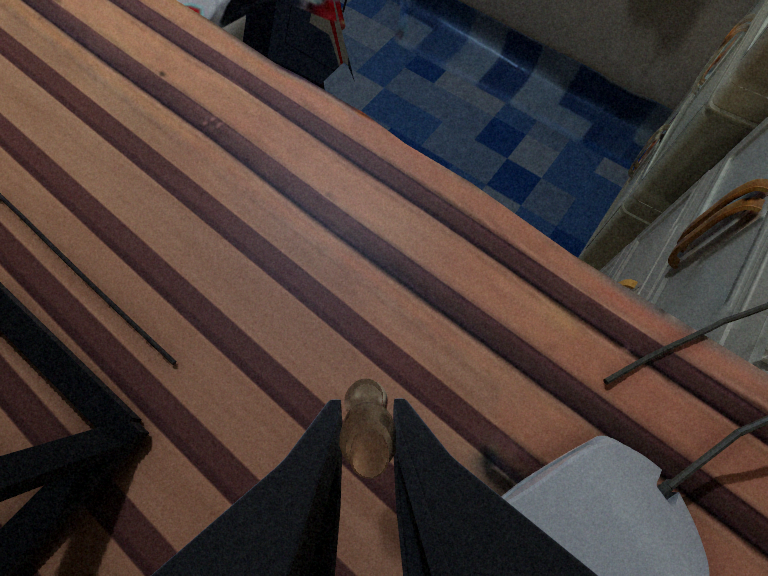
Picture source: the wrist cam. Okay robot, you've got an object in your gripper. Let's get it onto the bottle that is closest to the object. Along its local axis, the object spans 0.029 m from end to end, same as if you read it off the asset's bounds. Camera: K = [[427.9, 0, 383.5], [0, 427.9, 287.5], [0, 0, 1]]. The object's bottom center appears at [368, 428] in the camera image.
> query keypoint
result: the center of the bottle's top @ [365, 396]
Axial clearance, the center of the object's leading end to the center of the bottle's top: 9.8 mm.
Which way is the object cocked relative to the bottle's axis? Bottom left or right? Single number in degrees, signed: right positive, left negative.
-2
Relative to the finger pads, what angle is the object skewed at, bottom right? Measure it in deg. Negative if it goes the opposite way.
0
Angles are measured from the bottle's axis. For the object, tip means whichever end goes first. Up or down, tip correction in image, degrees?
Down 16°
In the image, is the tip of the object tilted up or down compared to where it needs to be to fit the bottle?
up
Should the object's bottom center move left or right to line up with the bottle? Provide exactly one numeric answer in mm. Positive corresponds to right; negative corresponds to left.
-1.3
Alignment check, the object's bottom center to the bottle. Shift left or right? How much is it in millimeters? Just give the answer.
Left, 1.3 mm
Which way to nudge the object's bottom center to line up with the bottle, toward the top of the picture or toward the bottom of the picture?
Up
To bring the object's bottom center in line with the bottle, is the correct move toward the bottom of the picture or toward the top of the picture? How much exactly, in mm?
Up, 9.8 mm
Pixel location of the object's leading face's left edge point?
[342, 428]
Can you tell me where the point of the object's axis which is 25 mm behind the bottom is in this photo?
[369, 454]
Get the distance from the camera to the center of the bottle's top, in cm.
13.1 cm
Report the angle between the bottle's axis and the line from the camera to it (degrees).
8°
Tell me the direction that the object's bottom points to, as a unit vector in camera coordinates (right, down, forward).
[-0.04, 0.11, 0.99]
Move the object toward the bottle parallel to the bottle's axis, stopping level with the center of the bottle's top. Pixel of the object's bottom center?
[369, 431]
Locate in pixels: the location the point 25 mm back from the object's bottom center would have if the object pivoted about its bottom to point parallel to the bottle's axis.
[365, 419]
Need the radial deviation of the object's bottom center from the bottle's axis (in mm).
9.9 mm
